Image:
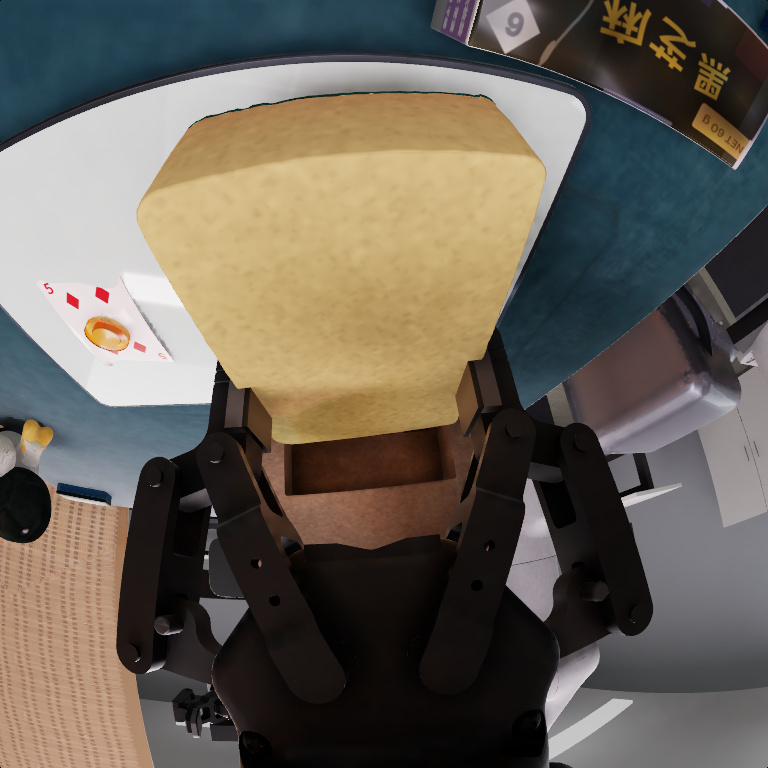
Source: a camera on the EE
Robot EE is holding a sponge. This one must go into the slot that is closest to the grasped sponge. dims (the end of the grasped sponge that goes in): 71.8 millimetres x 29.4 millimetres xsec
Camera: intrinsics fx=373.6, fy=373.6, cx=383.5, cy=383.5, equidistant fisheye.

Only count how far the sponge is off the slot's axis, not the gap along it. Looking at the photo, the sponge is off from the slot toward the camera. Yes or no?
No

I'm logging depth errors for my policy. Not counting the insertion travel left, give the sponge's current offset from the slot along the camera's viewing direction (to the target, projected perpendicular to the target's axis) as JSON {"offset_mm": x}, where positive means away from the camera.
{"offset_mm": 15.8}

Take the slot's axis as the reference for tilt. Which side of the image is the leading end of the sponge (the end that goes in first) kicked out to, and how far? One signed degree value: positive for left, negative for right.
-4.5°

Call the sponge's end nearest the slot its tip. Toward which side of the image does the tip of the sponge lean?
Right

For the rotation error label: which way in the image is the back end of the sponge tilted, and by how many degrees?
Left, 4.5°

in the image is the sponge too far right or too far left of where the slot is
too far left

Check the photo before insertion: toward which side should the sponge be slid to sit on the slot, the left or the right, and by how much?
The right, 4.0 mm

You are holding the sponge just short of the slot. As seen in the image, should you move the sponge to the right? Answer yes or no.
Yes
